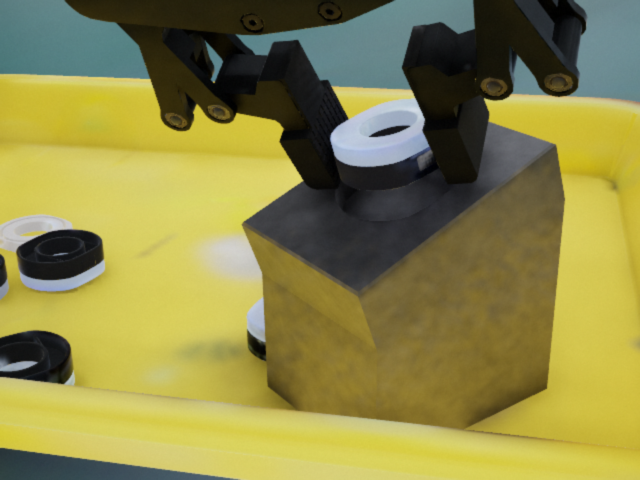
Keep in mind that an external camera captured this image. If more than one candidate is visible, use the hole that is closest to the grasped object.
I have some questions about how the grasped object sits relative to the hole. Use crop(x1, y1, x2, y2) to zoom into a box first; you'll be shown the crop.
crop(300, 80, 520, 300)
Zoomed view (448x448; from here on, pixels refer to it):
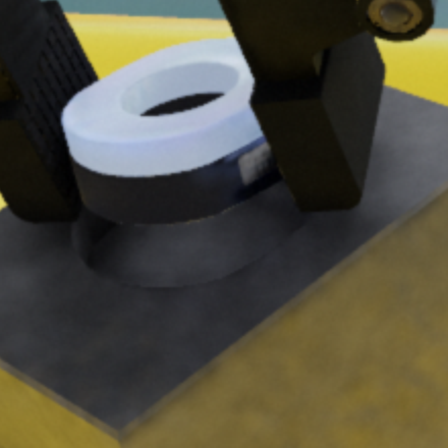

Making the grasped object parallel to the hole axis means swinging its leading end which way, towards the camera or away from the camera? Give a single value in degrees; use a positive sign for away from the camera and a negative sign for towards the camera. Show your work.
If it were straight, the grasped object would be seen about 58° from end-on
It's seen about 65° from end-on
Its tail end leans 65 - 58 = 7° away from the camera, so its leading end points towards the camera
Answer: 7

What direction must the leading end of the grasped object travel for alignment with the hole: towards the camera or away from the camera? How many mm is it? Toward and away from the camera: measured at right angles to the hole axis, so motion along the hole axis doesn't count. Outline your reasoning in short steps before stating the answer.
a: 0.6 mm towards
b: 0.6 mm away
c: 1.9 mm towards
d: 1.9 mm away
Leading end at (198, 167), hole at (200, 203)
Gap along the axis ≈ 3.5 mm
Pushed straight in, it lands at (205, 192)
Its miss has a component of 9.2 px away from the camera
Scale that way ≈ 4.79 px/mm
Offset = 9.2 / 4.79 = 1.9 mm
Answer: c

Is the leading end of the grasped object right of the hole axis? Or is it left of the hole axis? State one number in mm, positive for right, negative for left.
0.9

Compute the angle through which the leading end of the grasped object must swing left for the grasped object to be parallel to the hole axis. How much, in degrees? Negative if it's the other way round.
-2

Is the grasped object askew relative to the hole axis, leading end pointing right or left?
Left
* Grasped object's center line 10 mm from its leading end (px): (178, 87)
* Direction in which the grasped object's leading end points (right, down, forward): [0.26, 0.85, 0.47]
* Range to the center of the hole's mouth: 21.7 cm
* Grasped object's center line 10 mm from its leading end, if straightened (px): (177, 93)
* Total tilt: 8 degrees
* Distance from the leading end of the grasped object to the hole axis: 2.1 mm
